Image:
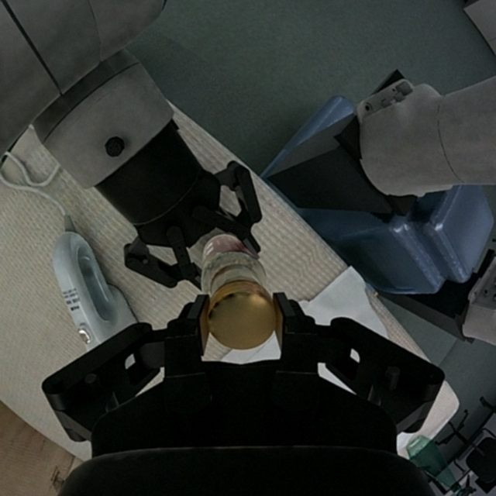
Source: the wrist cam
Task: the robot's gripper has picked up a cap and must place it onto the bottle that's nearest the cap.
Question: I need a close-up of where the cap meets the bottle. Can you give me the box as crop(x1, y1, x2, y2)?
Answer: crop(150, 230, 270, 350)
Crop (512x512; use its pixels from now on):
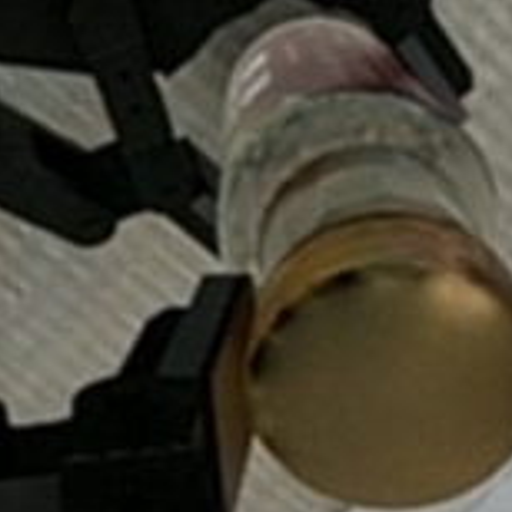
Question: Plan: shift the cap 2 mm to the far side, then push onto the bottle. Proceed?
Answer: No. That move goes the wrong way. Swing the cap's tail end 9.6 degrees right and 2.7 degrees to the near side, pivoting on its leading end. Move the cap 2 mm to the near side. Then guide it straight on.
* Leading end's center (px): (391, 334)
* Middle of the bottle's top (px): (386, 300)
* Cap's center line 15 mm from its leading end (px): (391, 386)
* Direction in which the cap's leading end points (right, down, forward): [-0.02, -0.26, 0.96]
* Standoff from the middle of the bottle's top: 8 mm
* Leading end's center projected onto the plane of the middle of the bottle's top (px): (384, 314)
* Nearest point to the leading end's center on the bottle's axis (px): (394, 320)
